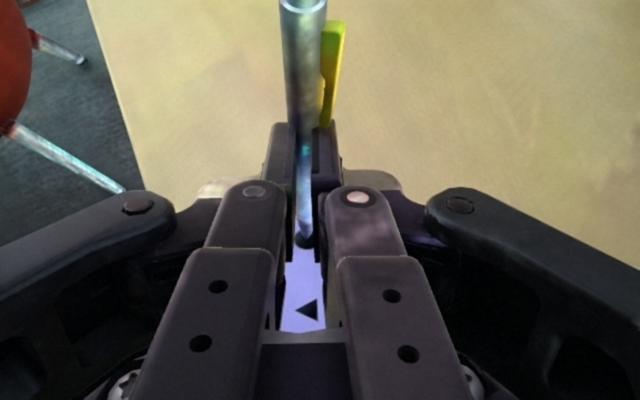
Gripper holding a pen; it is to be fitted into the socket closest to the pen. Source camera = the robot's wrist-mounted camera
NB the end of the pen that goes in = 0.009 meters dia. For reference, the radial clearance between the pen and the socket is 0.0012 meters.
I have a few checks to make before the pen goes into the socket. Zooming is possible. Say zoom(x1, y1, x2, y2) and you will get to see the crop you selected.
zoom(260, 180, 370, 290)
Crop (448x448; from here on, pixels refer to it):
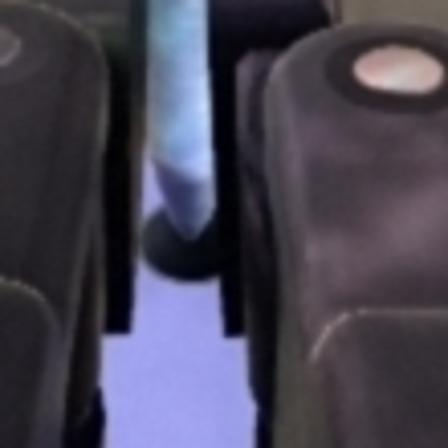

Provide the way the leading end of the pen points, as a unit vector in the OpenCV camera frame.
[-0.02, 0.42, 0.91]

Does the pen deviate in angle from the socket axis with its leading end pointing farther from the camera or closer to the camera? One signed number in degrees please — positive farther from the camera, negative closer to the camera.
19.5

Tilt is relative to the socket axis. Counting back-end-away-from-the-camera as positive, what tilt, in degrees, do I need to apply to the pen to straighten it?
19.5 degrees

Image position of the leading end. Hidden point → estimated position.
(190, 238)

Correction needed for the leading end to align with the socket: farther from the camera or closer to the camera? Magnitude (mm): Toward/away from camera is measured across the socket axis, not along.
Farther, 1 mm

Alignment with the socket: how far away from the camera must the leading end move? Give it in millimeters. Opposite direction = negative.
1

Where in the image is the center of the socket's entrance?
(192, 240)

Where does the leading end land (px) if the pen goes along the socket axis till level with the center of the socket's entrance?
(190, 244)

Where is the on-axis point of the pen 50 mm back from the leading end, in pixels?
(188, 32)
